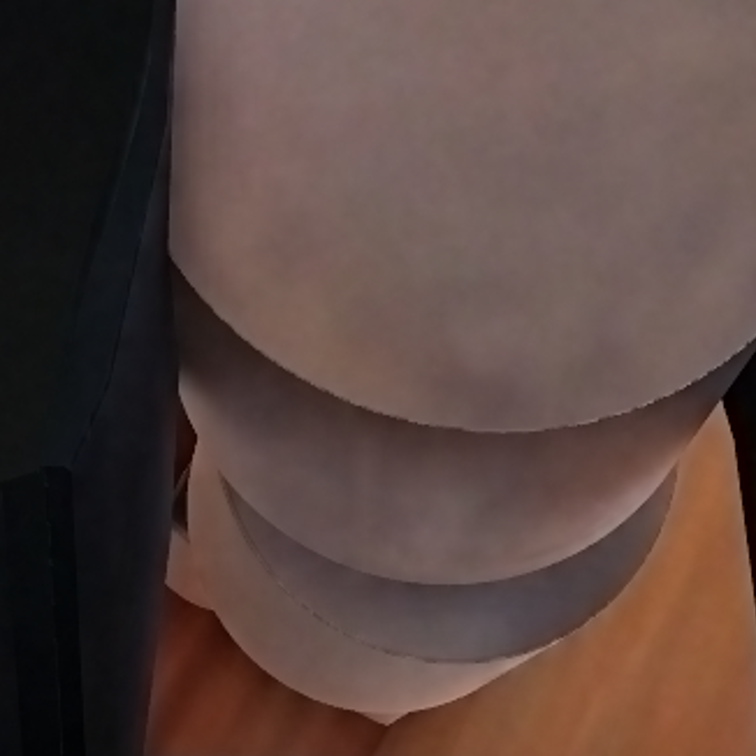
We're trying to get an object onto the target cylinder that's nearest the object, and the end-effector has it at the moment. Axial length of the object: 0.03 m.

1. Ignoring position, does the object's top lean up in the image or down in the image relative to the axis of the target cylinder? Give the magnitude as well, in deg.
up, 1°
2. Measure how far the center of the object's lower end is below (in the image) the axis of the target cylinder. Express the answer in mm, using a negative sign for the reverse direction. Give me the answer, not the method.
-0.9
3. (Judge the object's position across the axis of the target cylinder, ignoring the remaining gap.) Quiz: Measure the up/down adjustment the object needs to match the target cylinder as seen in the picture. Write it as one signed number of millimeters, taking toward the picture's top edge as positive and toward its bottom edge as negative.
-0.9 mm
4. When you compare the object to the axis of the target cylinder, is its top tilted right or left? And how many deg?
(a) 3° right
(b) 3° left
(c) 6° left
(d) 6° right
c
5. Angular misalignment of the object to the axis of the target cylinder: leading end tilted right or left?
right
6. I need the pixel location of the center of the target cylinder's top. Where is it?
[450, 410]
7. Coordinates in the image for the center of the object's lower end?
[442, 297]
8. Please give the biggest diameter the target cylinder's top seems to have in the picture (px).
489 px
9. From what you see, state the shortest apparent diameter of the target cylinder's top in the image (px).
462 px
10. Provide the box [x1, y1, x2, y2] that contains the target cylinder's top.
[212, 184, 682, 665]
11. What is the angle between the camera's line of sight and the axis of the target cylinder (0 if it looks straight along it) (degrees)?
16°
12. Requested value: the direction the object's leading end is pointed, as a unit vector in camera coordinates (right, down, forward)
[-0.05, 0.48, 0.87]
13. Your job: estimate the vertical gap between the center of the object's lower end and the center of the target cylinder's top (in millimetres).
20.8 mm
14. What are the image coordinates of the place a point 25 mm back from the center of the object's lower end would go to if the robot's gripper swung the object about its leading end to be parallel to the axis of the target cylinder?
[544, 123]
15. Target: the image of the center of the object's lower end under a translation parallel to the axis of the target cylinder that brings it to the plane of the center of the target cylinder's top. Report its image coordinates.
[386, 393]
